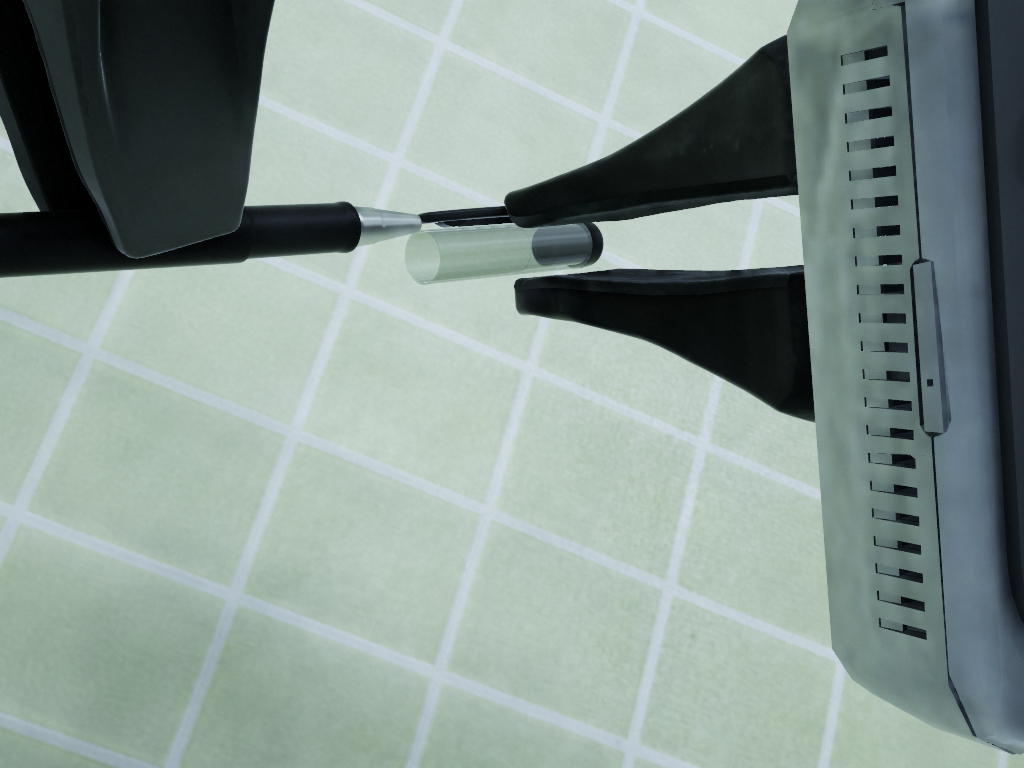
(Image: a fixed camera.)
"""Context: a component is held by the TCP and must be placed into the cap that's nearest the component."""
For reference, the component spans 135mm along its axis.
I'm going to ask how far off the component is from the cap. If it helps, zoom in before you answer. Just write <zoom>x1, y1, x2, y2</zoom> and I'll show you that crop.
<zoom>300, 80, 530, 310</zoom>
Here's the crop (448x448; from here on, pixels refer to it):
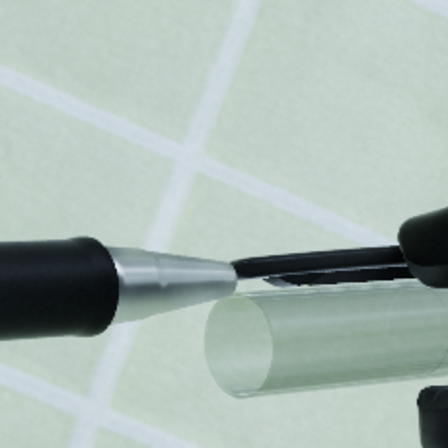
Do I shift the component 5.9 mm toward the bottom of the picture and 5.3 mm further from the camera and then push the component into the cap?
Yes. It's already straight, so go ahead.
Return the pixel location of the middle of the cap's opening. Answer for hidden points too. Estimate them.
(238, 345)
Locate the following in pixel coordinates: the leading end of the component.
(227, 279)
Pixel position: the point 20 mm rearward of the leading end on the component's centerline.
(45, 288)
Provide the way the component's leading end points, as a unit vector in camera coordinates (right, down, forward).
[0.72, -0.11, 0.69]
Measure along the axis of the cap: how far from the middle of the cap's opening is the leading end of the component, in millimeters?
5.3 mm
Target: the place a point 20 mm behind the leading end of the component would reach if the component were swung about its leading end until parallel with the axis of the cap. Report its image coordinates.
(46, 290)
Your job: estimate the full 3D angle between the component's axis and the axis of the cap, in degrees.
1°
